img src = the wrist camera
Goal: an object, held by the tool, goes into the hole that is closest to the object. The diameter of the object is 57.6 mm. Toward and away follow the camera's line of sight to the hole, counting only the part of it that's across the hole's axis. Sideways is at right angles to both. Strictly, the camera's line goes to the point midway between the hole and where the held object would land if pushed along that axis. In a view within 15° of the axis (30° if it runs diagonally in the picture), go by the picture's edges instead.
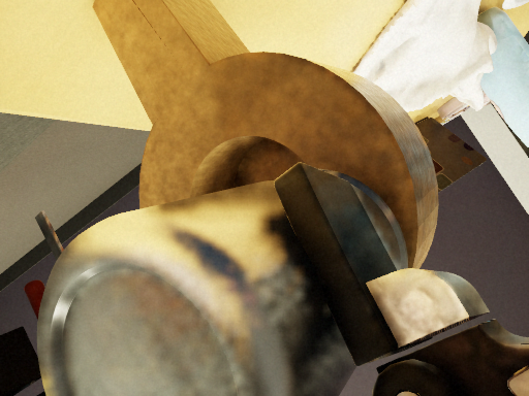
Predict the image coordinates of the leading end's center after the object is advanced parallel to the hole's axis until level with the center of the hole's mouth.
[320, 253]
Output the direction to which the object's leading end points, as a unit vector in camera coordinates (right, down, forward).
[0.45, -0.11, 0.88]
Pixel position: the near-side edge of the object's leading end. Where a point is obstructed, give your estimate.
[396, 218]
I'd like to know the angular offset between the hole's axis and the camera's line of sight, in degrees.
34.0 deg
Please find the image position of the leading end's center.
[316, 256]
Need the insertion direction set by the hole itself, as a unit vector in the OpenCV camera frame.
[0.50, -0.17, 0.85]
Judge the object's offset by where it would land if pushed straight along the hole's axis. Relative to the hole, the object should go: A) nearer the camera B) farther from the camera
B
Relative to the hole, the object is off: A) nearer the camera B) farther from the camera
A
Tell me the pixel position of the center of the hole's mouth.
[252, 217]
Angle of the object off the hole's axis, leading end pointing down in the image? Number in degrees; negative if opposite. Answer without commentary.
1.3
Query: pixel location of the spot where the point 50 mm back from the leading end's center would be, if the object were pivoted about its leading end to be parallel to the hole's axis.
[231, 317]
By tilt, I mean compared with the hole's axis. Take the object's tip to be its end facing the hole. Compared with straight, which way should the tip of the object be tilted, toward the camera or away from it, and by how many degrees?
Toward the camera, 4.1°
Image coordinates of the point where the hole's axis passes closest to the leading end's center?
[247, 218]
